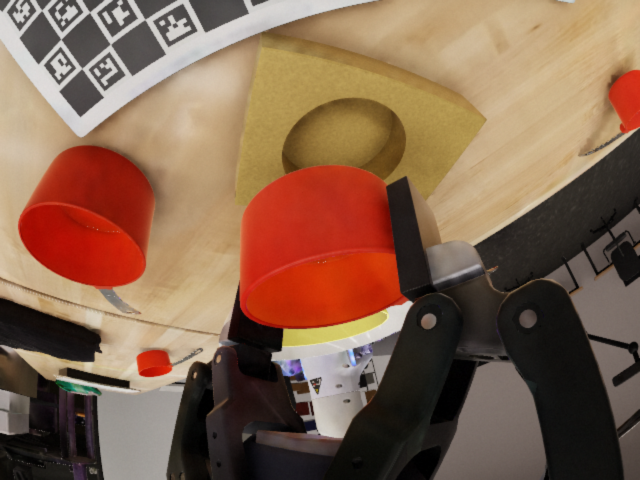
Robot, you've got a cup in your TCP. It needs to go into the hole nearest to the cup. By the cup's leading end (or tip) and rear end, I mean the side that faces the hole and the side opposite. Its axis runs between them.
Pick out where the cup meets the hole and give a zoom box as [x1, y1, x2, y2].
[160, 30, 470, 340]
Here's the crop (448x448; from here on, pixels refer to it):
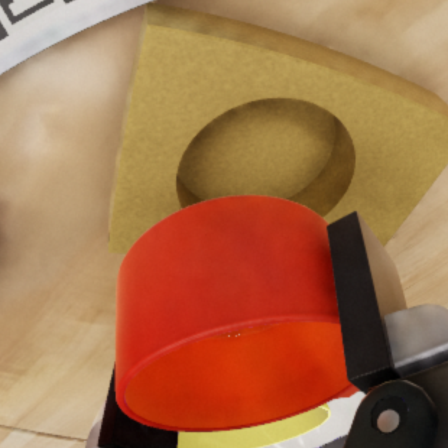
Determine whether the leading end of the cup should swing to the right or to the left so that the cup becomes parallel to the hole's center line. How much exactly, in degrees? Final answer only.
0.3° left
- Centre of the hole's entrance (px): [269, 179]
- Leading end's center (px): [230, 276]
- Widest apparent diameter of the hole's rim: 184 px
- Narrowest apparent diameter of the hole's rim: 139 px
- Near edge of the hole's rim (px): [249, 101]
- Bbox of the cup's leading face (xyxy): [119, 190, 335, 333]
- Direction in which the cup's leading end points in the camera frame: [-0.17, -0.82, 0.55]
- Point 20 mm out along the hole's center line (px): [284, 219]
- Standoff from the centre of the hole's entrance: 38.9 mm
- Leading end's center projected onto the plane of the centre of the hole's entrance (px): [209, 186]
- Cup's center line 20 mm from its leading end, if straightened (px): [244, 339]
